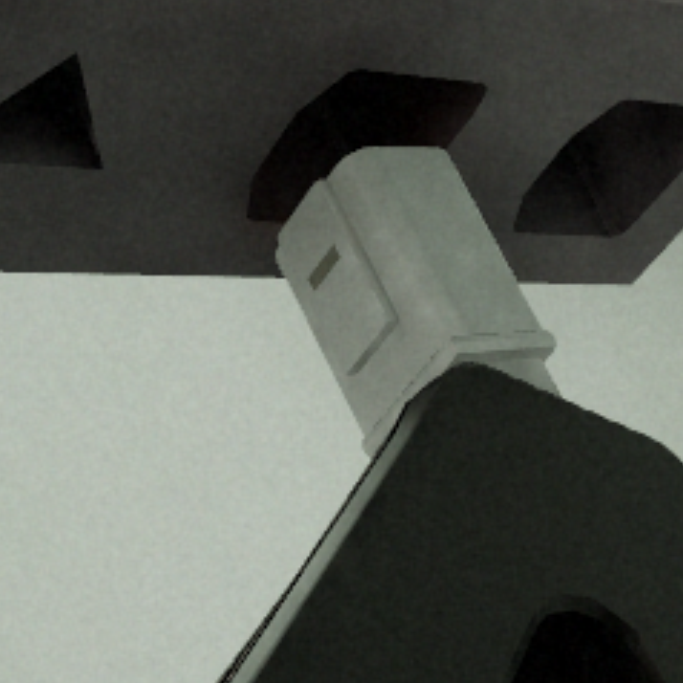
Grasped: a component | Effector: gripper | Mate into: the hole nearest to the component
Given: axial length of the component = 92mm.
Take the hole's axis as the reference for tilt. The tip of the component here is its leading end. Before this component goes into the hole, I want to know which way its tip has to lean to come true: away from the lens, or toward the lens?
Away from the lens
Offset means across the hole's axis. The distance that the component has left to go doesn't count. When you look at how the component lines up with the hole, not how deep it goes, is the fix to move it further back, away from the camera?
No
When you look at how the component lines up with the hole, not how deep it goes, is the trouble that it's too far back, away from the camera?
Yes
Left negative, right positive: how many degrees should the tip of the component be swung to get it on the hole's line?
3°
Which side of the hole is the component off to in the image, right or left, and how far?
Left, 1.5 mm
